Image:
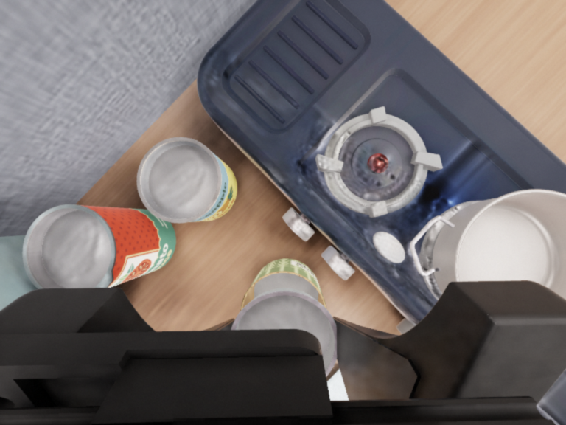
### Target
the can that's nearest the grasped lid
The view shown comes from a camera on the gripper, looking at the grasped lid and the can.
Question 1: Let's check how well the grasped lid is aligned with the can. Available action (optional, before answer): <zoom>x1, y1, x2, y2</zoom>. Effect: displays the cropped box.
<zoom>180, 240, 360, 420</zoom>
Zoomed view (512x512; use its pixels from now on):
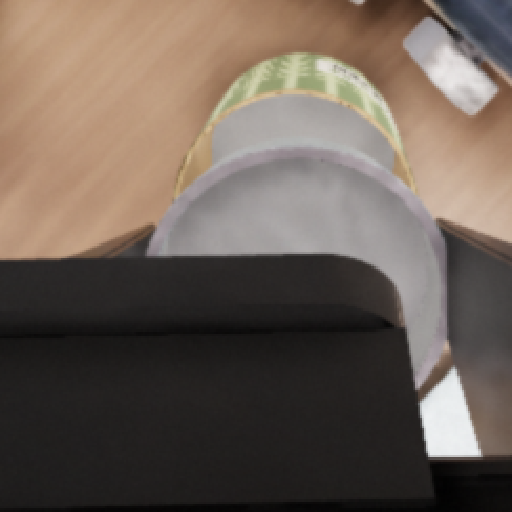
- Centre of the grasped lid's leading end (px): (296, 266)
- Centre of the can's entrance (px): (295, 213)
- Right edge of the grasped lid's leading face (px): (430, 274)
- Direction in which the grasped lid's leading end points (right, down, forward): [-0.02, -0.08, 1.00]
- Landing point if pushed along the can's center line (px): (300, 219)

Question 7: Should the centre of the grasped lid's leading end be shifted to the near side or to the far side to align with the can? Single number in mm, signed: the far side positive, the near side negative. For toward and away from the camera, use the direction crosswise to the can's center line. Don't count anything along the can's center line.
-1.4

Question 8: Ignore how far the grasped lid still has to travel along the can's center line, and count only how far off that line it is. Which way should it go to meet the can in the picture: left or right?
Left

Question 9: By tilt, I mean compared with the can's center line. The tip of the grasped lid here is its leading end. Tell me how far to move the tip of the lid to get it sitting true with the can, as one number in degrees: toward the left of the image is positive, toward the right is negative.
-4°

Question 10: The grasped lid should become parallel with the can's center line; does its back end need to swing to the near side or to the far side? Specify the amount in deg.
Near side, 6°

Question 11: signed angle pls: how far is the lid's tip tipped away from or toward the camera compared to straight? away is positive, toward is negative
-6°
